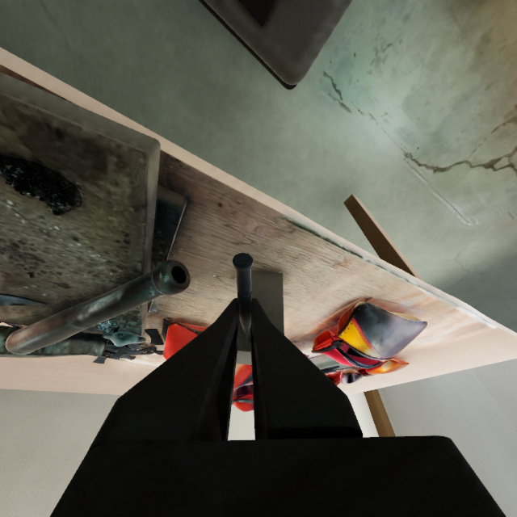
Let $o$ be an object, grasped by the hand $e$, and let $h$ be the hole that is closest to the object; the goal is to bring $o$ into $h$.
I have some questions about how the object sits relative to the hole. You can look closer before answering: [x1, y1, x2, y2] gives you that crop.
[190, 300, 290, 400]
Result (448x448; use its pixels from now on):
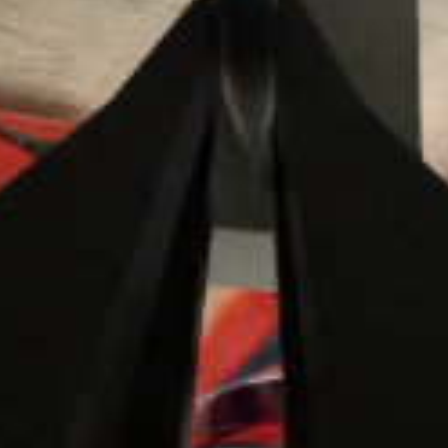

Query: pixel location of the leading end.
(253,144)

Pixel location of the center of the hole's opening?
(278,166)

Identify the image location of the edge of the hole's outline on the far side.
(279,140)

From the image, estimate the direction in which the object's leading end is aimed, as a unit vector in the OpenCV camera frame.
[-0.02, 0.69, 0.72]

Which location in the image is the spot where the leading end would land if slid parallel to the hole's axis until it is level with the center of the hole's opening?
(253,167)

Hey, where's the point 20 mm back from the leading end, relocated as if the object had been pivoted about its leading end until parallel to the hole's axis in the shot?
(255,87)

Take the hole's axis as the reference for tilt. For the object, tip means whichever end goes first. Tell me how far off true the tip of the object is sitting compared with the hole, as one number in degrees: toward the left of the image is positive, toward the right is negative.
-1.7°

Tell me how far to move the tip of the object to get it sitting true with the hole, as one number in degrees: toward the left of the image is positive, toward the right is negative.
1.7°

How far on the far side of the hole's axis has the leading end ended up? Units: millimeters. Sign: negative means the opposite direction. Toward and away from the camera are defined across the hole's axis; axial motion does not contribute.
-0.4

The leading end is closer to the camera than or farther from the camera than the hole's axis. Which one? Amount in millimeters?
0.4 mm closer

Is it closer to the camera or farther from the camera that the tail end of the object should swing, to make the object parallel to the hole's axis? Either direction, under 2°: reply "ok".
ok
